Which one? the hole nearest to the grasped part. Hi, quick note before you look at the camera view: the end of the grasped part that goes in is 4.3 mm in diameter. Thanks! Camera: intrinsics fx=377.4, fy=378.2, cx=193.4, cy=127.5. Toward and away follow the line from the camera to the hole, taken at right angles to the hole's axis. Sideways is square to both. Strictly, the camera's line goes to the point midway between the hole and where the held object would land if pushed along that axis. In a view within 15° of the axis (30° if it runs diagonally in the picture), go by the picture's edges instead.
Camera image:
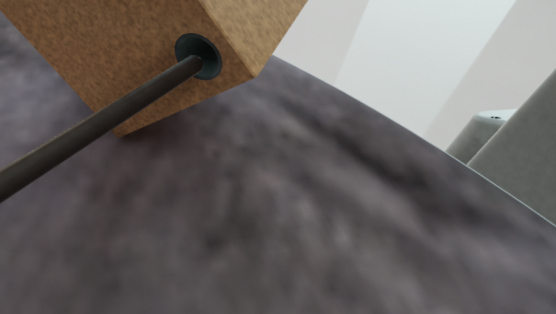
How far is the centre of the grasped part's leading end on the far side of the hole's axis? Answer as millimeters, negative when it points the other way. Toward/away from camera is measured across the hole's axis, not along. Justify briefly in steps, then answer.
Leading end at [198, 61], hole at [197, 57]
Gap along the axis ≈ 0.7 mm
Pushed straight in, it lands at [199, 59]
Its miss has a component of 0.2 px to the far side
Scale that way ≈ 3.39 px/mm
Offset = 0.2 / 3.39 = 0.1 mm
Answer: 0.1
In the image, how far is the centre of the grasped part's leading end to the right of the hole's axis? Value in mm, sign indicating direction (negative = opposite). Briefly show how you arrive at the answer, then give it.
Leading end at [198, 61], hole at [197, 57]
Gap along the axis ≈ 0.7 mm
Pushed straight in, it lands at [199, 59]
Its miss has a component of 3.1 px right
Scale that way ≈ 4.69 px/mm
Offset = 3.1 / 4.69 = 0.7 mm
Answer: 0.7
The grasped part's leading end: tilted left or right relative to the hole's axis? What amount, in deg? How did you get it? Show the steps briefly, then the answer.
Leading end at [198, 61]
30 mm back along its center line: [80, 136]
If it were straight, that would be at [113, 158]
The difference has a component of 40.6 px left
At about 5.99 px/mm, that's 40.6 / 5.99 = 6.8 mm
Its rear end leans asin(6.8 / 30) = 13° that way, so its leading end points right
Answer: right, 13°
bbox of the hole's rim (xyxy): [178, 37, 218, 76]
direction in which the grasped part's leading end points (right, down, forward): [0.69, -0.52, 0.51]
